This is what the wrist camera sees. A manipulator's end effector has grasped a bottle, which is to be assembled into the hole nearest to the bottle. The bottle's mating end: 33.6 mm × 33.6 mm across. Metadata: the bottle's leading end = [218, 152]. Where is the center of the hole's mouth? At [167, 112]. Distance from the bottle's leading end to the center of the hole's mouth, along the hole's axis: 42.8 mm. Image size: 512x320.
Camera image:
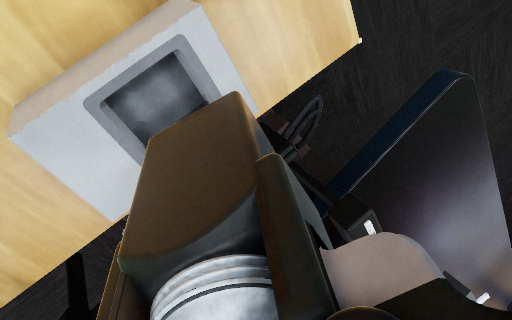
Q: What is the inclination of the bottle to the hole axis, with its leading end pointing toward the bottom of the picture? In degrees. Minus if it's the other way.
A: -2
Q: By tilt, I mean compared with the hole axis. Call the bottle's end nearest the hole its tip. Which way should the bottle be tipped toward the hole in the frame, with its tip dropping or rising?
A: dropping
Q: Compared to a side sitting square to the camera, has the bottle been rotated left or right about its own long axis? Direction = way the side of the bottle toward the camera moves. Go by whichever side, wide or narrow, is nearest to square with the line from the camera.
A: left
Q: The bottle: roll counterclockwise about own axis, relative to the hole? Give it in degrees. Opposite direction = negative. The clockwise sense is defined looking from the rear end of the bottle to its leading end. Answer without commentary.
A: 1
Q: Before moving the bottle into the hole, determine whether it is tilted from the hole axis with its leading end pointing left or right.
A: right
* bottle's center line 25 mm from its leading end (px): [223, 198]
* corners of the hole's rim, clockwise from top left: [96, 104], [179, 46], [225, 118], [157, 170]
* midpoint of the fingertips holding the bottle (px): [219, 223]
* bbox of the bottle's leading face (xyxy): [145, 86, 283, 207]
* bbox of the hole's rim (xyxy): [96, 46, 225, 170]
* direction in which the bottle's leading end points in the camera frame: [-0.14, -0.52, 0.84]
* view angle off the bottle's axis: 30 deg
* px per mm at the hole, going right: 2.4
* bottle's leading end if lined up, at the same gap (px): [202, 156]
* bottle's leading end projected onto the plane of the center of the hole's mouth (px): [180, 110]
